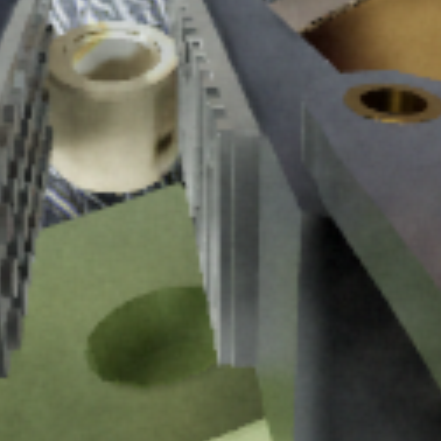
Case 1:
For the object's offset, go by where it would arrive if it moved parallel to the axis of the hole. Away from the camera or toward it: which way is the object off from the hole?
away
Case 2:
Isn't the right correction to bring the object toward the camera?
Yes
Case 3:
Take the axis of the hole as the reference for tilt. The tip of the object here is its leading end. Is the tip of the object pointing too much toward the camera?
No
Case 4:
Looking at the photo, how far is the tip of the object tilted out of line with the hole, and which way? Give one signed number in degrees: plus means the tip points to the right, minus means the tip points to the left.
-11°
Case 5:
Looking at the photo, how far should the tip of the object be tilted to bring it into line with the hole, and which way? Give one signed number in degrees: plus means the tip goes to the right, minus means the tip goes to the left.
11°
